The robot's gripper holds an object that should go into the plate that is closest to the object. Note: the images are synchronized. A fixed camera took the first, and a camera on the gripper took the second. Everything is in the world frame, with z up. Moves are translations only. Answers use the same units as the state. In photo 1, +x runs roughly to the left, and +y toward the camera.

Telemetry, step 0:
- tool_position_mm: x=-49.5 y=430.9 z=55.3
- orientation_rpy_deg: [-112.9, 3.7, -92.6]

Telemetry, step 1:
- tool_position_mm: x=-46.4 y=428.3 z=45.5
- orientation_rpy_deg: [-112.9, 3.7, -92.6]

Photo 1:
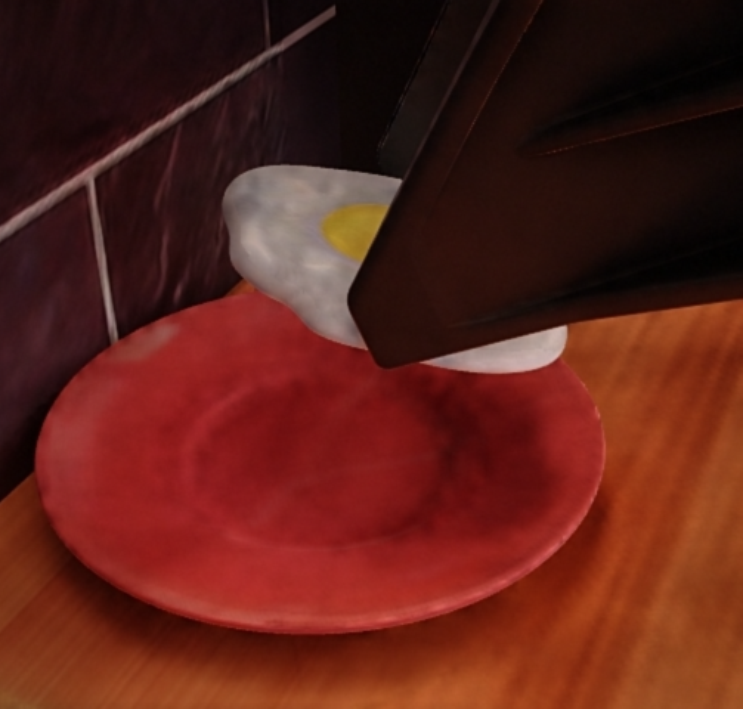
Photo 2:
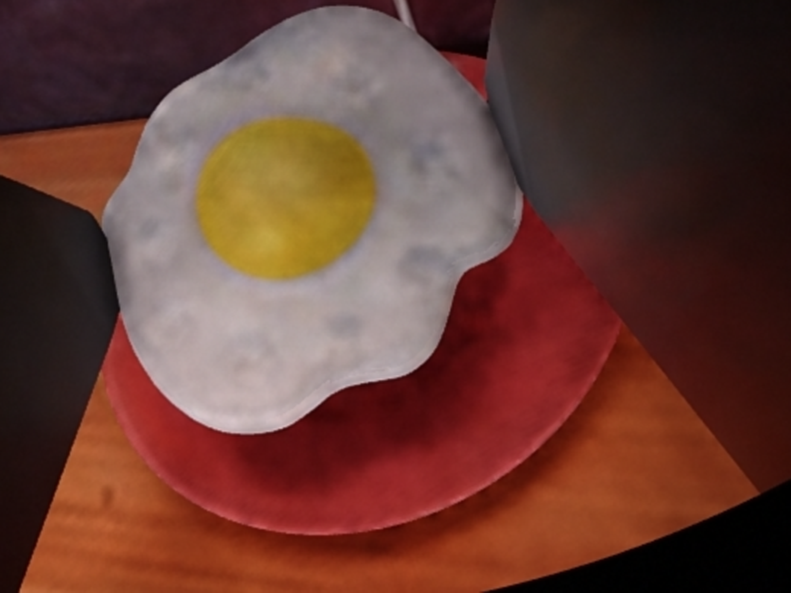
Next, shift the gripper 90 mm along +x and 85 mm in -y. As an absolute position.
x=43.6 y=343.3 z=45.5
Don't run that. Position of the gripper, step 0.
x=-49.5 y=430.9 z=55.3
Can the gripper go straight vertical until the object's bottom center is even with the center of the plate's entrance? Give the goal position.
x=-46.4 y=428.3 z=17.1
